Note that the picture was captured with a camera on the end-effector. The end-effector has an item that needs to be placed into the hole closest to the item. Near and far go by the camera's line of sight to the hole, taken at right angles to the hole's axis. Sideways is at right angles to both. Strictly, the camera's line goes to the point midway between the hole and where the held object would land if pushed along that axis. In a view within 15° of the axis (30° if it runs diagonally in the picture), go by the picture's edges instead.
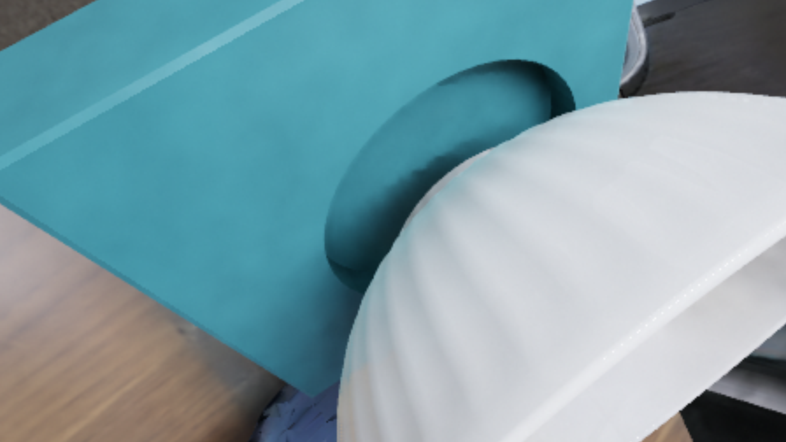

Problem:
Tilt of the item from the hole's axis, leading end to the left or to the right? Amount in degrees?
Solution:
left, 1°
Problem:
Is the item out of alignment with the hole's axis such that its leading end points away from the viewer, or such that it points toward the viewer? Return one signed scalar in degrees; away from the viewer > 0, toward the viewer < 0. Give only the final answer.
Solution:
1
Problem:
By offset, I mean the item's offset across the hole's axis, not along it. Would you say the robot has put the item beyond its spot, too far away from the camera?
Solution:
Yes
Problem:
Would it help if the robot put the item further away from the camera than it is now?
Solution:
No
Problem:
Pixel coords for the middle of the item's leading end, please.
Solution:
(477, 224)
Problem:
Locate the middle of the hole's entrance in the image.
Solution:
(459, 197)
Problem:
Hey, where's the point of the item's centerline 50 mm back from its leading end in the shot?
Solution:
(598, 358)
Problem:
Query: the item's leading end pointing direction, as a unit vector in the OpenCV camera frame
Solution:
[-0.50, -0.66, 0.56]
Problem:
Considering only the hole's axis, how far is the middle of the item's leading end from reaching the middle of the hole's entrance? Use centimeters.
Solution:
0.20 cm
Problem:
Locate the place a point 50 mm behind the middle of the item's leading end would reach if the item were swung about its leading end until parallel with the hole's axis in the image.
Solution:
(595, 361)
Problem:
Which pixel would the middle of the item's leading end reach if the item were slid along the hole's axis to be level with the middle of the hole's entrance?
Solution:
(473, 220)
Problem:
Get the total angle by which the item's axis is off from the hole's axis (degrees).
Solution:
1°
